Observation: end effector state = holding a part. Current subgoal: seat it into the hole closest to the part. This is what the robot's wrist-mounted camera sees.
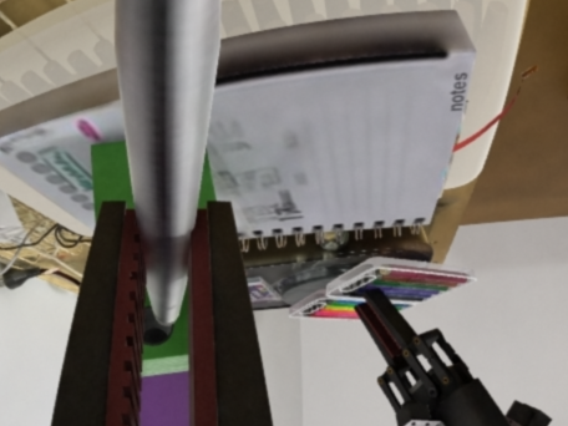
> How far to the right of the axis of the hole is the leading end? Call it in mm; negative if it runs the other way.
5

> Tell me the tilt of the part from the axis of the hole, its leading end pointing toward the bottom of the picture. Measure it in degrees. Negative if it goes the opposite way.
1

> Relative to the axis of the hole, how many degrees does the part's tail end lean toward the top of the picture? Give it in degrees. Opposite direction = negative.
1

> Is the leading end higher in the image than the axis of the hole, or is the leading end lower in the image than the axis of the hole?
higher

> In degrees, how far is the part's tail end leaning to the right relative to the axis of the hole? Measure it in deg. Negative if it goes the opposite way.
-1
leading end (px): (166, 315)
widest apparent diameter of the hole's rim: 37 px
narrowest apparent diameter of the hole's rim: 35 px

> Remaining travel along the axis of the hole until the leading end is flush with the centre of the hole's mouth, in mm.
Hard to tell from nearly end-on: probably 0 to 10 mm. A look from the side would help.
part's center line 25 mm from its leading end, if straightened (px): (167, 296)
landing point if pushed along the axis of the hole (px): (166, 320)
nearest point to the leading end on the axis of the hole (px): (152, 320)
